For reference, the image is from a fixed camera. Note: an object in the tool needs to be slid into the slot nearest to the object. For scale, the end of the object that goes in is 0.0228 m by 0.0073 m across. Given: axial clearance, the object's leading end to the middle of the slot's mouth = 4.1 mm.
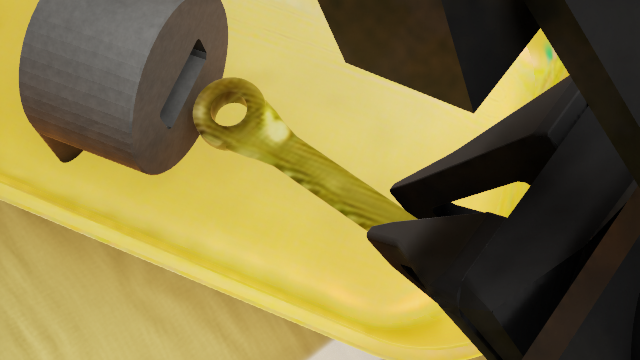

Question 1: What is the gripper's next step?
Swing the object's rear end 13.5° toward the top of the picture and 5.2° to the far side, pivoting on its leading end. Move the object 6.8 mm to the near side. Then push it straight in.
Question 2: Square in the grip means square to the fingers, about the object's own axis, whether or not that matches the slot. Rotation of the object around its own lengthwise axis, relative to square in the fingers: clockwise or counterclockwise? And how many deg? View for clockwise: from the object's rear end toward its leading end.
2.6° counterclockwise
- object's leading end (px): [203, 95]
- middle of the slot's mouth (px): [184, 84]
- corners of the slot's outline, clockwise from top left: [198, 36], [208, 56], [170, 131], [158, 115]
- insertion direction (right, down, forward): [-0.92, -0.33, 0.21]
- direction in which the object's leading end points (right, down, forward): [-0.79, -0.54, 0.28]
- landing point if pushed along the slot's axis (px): [191, 91]
